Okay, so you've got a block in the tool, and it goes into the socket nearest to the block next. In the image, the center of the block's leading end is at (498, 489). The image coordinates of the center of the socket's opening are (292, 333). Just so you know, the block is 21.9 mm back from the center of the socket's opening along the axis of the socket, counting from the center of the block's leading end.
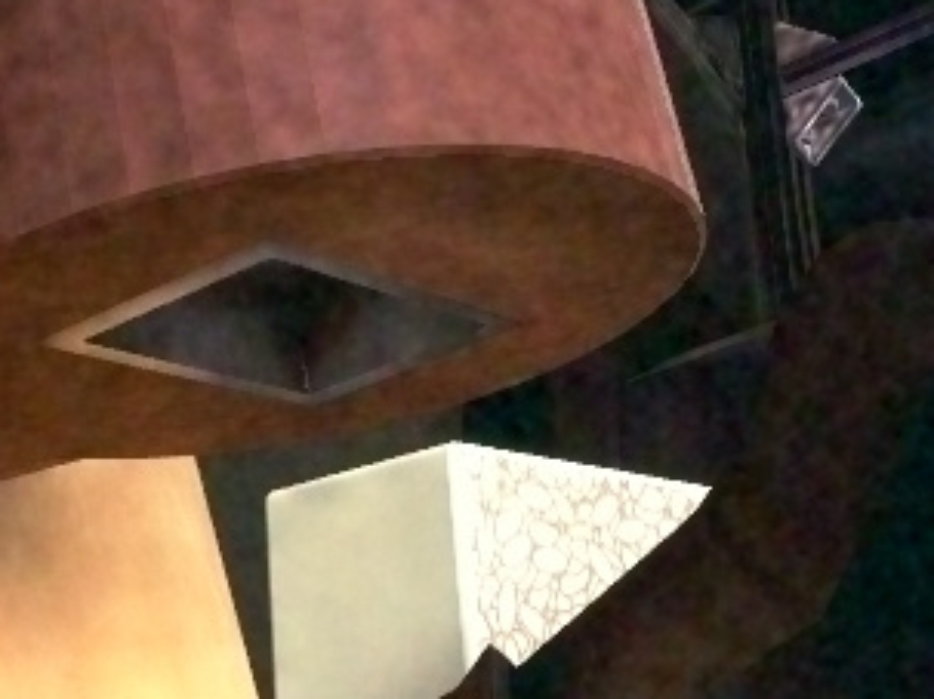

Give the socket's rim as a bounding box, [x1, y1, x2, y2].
[79, 257, 488, 394]
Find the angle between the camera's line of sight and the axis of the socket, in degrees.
71°
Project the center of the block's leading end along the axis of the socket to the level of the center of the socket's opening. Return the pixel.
(446, 256)
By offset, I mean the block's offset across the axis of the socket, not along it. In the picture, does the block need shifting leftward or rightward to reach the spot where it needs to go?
It needs shifting leftward.
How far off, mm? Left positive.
-15.6 mm
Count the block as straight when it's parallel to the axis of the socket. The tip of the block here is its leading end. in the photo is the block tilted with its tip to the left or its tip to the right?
right
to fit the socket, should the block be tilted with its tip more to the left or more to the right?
left
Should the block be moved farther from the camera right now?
Yes
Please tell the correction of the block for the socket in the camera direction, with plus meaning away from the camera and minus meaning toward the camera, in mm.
+13.0 mm
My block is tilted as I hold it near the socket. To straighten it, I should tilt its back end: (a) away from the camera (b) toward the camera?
b
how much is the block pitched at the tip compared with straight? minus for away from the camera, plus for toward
+2°
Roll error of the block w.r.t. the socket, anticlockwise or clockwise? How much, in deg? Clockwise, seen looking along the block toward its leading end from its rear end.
Anticlockwise, 10°
